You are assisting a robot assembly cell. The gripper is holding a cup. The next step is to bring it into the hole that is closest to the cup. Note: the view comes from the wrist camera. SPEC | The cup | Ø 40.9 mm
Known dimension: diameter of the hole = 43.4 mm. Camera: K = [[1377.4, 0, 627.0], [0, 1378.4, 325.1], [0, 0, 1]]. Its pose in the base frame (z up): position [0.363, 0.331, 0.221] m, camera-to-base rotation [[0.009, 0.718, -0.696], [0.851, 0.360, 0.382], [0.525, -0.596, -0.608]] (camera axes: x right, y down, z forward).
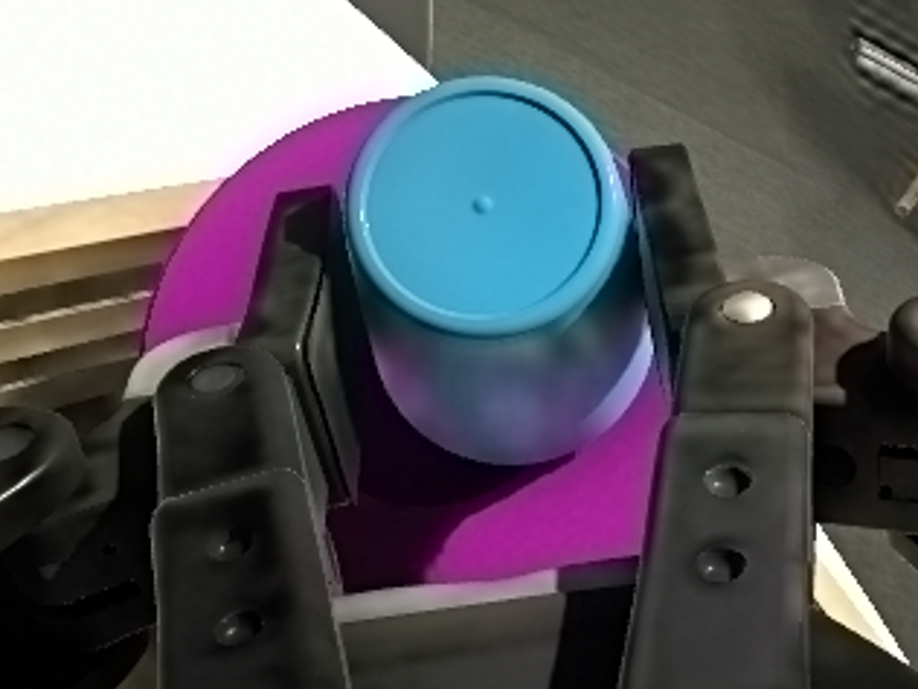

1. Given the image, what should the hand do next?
Move the cup 13.2 mm left. Then slide it straight in.
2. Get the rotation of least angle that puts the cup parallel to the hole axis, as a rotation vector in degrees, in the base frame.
[0, -1, 0]
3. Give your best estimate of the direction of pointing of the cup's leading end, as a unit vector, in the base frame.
[-0.50, 0.45, -0.74]
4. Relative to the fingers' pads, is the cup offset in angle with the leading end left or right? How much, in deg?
left, 1 deg
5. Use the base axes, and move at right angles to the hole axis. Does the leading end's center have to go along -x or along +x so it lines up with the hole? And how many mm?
+x, 3.6 mm
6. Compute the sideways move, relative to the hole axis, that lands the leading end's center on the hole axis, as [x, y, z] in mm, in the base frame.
[3.6, -9.8, -8.1]
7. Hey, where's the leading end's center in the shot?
[514, 325]
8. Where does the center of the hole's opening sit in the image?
[429, 358]
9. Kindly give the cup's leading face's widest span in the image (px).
282 px
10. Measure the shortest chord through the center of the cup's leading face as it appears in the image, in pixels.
271 px
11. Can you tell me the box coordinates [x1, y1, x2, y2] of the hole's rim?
[281, 218, 577, 506]
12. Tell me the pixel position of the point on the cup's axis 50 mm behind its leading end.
[484, 212]
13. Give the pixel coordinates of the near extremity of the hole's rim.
[475, 497]
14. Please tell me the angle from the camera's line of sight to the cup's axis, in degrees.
15 deg
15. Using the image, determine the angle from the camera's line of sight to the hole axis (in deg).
16 deg
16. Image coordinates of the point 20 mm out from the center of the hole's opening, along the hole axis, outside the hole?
[411, 321]
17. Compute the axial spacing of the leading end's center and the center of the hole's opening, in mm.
3.3 mm
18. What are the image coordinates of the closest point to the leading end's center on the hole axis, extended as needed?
[426, 352]
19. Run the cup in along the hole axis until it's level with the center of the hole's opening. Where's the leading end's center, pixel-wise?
[515, 331]
